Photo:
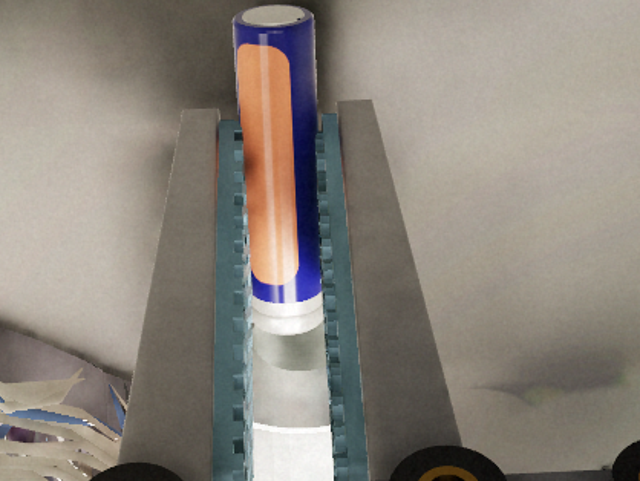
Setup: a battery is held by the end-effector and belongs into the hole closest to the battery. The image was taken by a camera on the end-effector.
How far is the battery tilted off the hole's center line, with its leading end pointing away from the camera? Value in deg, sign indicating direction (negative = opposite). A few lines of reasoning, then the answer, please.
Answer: Leading end at (288, 324)
30 mm back along its center line: (278, 121)
If it were straight, that would be at (283, 152)
The difference has a component of 37.1 px away from the camera
At about 4.73 px/mm, that's 37.1 / 4.73 = 7.8 mm
Its tail end leans asin(7.8 / 30) = 15° that way, so its leading end points towards the camera
=> -15
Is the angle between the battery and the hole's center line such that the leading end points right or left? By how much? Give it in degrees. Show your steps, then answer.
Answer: Leading end at (288, 324)
30 mm back along its center line: (278, 121)
If it were straight, that would be at (283, 152)
The difference has a component of 4.6 px left
At about 7.85 px/mm, that's 4.6 / 7.85 = 0.6 mm
Its tail end leans asin(0.6 / 30) = 1° that way, so its leading end points right
=> right, 1°
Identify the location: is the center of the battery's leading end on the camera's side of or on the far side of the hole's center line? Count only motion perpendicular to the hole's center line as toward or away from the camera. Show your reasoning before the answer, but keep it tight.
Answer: Leading end at (288, 324), hole at (300, 335)
Gap along the axis ≈ 2.9 mm
Pushed straight in, it lands at (289, 339)
Its miss has a component of 3.2 px towards the camera
Scale that way ≈ 5.12 px/mm
Offset = 3.2 / 5.12 = 0.6 mm
=> camera's side
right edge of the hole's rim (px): (348, 334)
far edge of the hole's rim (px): (299, 302)
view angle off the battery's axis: 61°
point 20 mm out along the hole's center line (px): (297, 226)
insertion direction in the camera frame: [0.02, 0.79, 0.61]
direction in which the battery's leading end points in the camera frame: [0.04, 0.92, 0.39]
